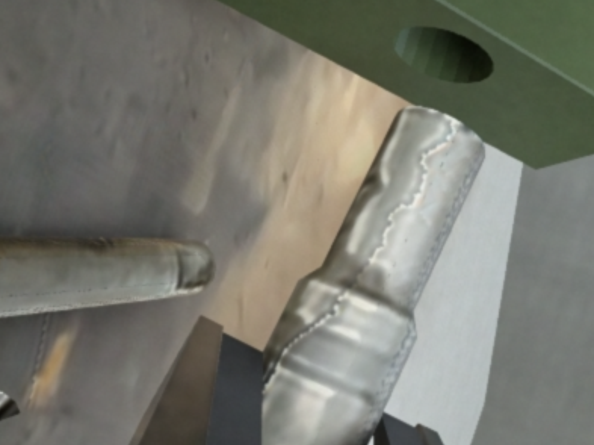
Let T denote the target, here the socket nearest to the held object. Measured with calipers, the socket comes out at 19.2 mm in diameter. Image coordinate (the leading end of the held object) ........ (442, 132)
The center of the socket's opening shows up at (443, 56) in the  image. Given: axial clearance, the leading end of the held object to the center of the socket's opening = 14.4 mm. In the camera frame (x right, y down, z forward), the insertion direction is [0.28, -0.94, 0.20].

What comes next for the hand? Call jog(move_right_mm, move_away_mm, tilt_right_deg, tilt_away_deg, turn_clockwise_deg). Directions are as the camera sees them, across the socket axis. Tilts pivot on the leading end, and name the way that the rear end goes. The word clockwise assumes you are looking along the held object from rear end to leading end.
jog(-3.8, -0.1, 8, -1, 0)
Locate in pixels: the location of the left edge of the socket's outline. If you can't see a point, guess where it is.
(392, 40)
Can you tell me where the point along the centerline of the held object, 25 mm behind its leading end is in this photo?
(383, 254)
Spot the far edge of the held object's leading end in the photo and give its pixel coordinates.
(436, 149)
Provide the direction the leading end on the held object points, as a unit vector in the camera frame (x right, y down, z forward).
[0.42, -0.89, 0.18]
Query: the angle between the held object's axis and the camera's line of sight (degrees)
68.8 deg
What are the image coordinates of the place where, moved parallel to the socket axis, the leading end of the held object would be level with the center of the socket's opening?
(463, 62)
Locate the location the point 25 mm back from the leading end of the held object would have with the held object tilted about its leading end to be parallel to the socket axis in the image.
(403, 261)
